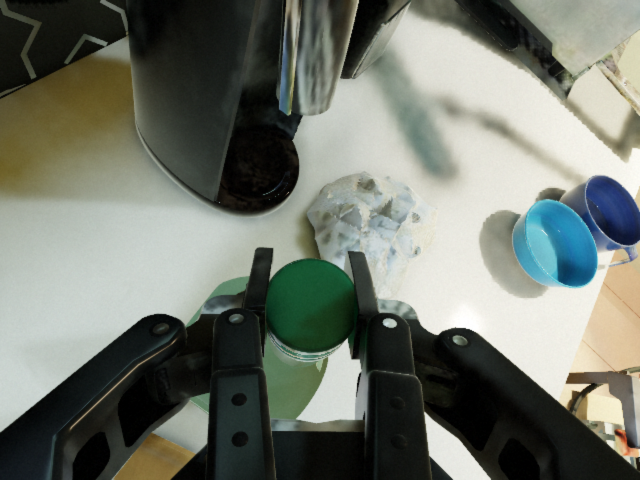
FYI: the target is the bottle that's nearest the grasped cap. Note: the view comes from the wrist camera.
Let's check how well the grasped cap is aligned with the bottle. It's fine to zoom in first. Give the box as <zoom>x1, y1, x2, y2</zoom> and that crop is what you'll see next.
<zoom>250, 240, 400, 390</zoom>
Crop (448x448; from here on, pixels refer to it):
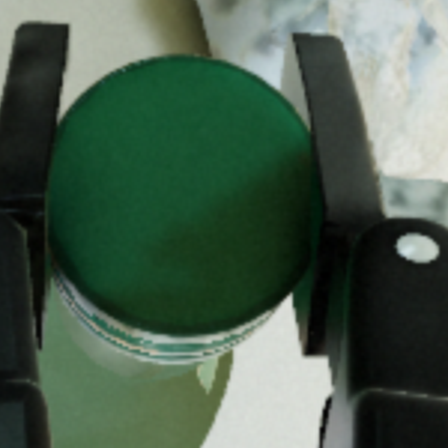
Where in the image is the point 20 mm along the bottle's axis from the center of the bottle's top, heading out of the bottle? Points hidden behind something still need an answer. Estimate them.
(204, 252)
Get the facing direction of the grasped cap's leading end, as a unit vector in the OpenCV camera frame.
[-0.08, 0.40, 0.91]
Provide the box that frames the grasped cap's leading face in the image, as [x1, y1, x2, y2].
[47, 117, 296, 364]
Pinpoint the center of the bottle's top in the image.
(150, 275)
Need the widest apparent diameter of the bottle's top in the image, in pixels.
204
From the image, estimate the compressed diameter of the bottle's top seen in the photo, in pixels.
189
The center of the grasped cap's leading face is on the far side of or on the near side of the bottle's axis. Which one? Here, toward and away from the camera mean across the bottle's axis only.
far side
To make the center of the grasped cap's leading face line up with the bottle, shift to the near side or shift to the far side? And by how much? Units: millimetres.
3.2 mm to the near side
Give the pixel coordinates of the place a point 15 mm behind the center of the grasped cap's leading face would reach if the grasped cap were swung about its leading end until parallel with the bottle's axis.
(214, 215)
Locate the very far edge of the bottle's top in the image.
(235, 236)
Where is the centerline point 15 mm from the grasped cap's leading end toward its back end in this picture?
(180, 205)
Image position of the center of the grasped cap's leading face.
(172, 235)
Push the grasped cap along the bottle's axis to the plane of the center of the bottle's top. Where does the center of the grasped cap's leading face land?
(161, 241)
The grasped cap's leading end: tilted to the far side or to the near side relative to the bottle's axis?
far side
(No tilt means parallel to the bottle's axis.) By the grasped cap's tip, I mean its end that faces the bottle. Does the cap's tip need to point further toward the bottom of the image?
No
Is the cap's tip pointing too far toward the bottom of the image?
Yes
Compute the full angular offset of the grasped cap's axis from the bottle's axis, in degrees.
16
